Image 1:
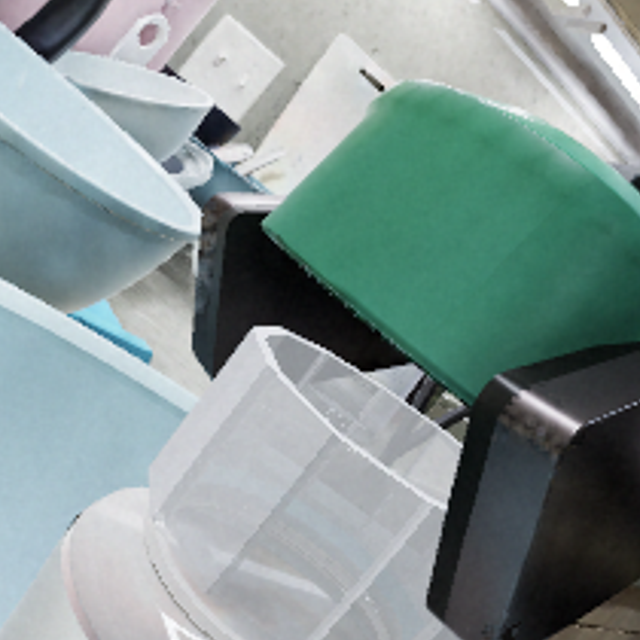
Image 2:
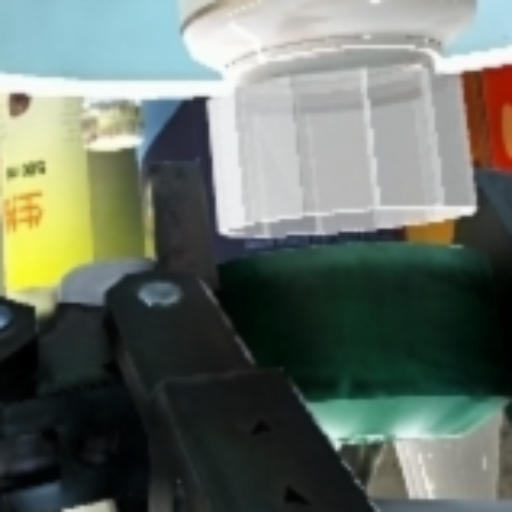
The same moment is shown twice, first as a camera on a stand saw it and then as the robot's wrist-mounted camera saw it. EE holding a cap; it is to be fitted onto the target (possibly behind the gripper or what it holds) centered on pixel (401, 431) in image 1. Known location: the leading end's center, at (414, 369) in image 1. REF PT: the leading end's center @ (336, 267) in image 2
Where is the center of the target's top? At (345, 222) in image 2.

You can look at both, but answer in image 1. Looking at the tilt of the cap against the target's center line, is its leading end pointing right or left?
left

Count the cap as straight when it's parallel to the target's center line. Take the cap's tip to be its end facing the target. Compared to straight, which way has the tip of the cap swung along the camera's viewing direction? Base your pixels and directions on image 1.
Toward the camera

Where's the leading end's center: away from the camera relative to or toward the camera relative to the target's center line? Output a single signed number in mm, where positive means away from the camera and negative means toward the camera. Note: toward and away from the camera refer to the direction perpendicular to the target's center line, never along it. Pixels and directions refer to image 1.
-0.8
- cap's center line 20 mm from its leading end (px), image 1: (546, 215)
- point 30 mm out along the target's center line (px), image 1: (581, 184)
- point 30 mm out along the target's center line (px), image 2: (369, 450)
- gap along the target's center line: 5.9 mm
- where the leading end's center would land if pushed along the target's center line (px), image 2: (331, 224)
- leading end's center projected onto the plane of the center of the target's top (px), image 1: (378, 416)

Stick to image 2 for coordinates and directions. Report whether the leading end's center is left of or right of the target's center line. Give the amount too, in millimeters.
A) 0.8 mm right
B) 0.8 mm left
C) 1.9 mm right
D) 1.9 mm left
D

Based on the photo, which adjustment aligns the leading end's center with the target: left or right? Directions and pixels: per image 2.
right
